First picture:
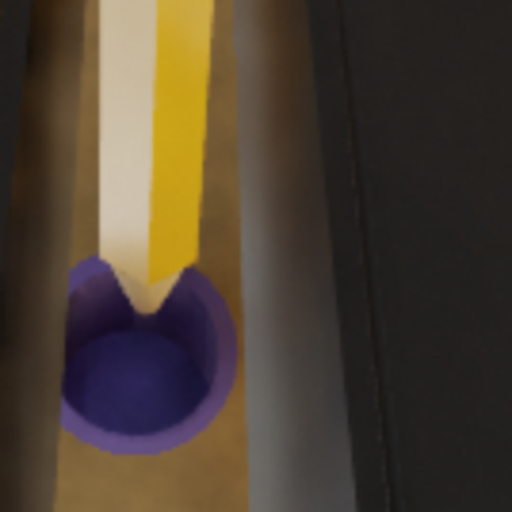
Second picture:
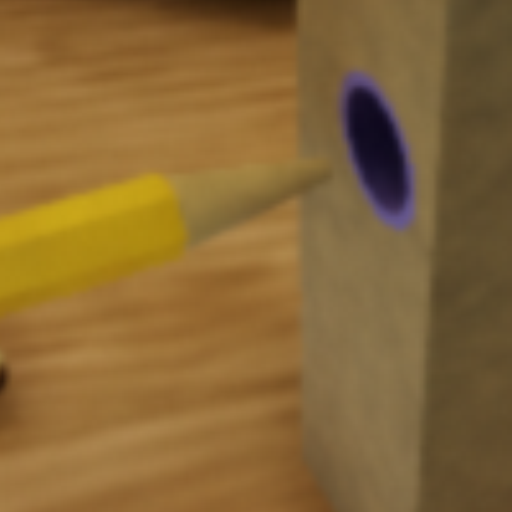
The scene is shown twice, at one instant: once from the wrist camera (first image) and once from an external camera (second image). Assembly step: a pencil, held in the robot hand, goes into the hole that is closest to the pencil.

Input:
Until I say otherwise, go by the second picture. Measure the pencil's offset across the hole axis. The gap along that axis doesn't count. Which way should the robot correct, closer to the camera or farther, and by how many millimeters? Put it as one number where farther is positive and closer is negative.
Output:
-2 mm

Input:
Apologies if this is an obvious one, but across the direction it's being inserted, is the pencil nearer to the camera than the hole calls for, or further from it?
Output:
further

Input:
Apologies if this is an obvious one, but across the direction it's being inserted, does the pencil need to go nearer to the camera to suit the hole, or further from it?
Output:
nearer
